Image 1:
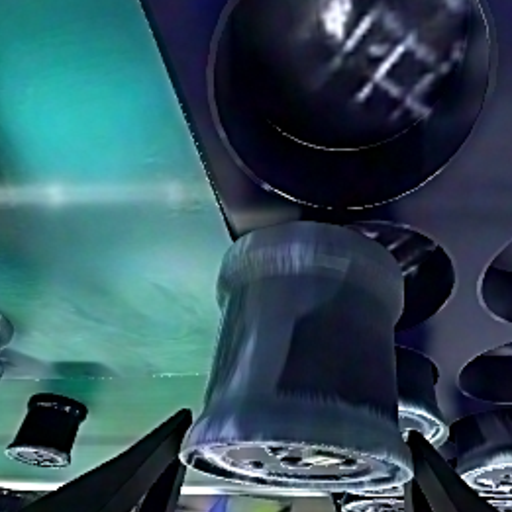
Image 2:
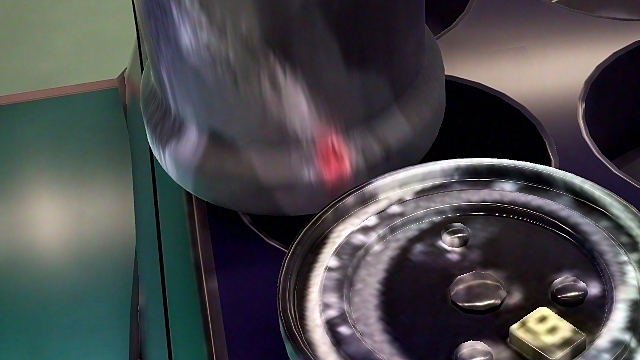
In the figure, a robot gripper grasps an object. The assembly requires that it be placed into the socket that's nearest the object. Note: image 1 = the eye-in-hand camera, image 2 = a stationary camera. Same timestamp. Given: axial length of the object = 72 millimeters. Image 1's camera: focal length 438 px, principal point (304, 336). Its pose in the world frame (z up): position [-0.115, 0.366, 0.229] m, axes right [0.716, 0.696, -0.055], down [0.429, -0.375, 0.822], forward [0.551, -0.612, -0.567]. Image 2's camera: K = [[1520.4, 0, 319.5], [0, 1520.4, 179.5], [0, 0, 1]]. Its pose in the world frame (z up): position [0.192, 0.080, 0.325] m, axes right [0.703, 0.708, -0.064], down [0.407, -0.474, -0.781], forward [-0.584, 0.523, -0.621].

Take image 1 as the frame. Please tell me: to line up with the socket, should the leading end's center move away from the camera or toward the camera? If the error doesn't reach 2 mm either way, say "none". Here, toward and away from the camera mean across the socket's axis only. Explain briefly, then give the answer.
Image 1: leading end at (310, 283), socket at (363, 288)
Image 2: leading end at (295, 110), socket at (391, 163)
Let g be the gap along the axis, d the offset away from image 1's camera, and s the offset to the right in image 1
s ≈ -21.4 mm
In image 1 it looks -3.0 mm out along the axis: 0.76 g + 0.65 d + 0.05 s = -3.0
In image 2 it looks 13.7 mm out along the axis: 0.79 g - 0.61 d + 0.03 s = 13.7
Solving: g = 8.3 mm, d = -12.7 mm
So: Away
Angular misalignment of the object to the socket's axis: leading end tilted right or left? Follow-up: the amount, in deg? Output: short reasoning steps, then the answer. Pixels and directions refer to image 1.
Leading end at (310, 283)
50 mm back along its center line: (300, 404)
If it were straight, that would be at (303, 398)
The difference has a component of 3.5 px left
At about 3.01 px/mm, that's 3.5 / 3.01 = 1.2 mm
Its tail end leans asin(1.2 / 50) = 1° that way, so its leading end points right
So: Right, 1 degree
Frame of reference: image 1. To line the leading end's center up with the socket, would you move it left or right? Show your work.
Leading end at (310, 283), socket at (363, 288)
Gap along the axis ≈ 8.3 mm
Pushed straight in, it lands at (311, 267)
Its miss has a component of 52.3 px left
Scale that way ≈ 2.44 px/mm
Offset = 52.3 / 2.44 = 21.4 mm
So: Right
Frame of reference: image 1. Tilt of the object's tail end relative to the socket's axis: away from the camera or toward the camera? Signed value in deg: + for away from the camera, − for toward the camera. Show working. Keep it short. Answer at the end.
If it were straight, the object would be seen about 48° from end-on
It's seen about 55° from end-on
Its tail end leans 55 - 48 = 7° away from the camera, so its leading end points toward the camera
So: 7
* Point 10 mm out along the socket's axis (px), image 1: (364, 307)
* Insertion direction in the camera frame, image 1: [0.06, -0.82, 0.57]
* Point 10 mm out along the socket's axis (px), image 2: (389, 129)
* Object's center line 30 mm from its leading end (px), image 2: (282, 10)
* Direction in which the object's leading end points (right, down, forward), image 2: [0.08, 0.70, 0.71]
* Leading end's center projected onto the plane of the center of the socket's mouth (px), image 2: (298, 137)
